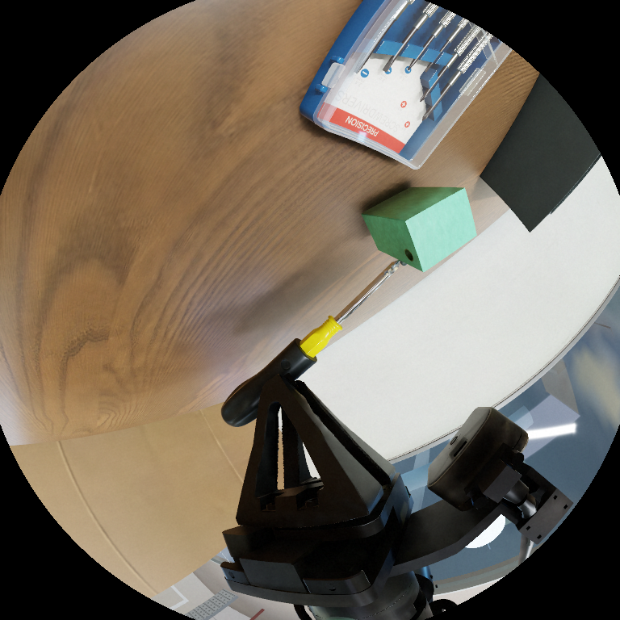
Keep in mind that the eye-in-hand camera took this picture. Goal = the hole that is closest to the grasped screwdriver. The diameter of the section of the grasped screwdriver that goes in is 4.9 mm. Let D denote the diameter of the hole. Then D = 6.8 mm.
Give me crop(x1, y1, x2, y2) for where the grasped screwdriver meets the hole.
crop(340, 220, 440, 320)
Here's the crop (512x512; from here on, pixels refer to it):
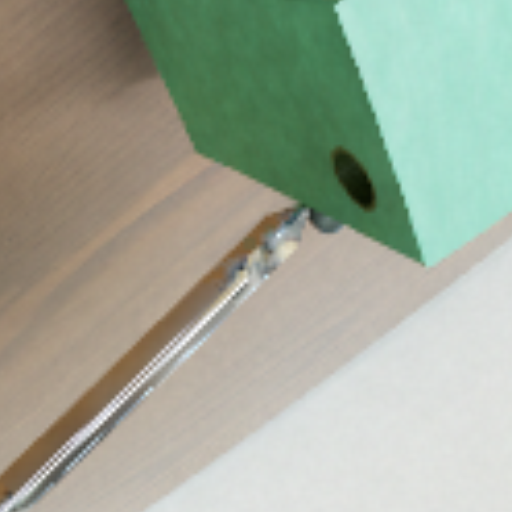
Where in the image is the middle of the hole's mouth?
[354, 179]
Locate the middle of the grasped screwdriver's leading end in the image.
[304, 208]
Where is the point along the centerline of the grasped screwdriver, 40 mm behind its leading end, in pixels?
[35, 472]
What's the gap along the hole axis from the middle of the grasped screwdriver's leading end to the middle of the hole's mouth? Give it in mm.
6.8 mm
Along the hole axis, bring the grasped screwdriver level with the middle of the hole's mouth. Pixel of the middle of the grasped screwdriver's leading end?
[352, 177]
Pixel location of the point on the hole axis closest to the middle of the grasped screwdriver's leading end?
[305, 210]
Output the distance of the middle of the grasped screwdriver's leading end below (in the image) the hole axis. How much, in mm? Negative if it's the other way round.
-0.3
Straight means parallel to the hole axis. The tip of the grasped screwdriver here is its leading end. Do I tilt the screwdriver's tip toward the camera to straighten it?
No.
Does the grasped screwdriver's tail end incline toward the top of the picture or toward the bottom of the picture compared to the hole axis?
down
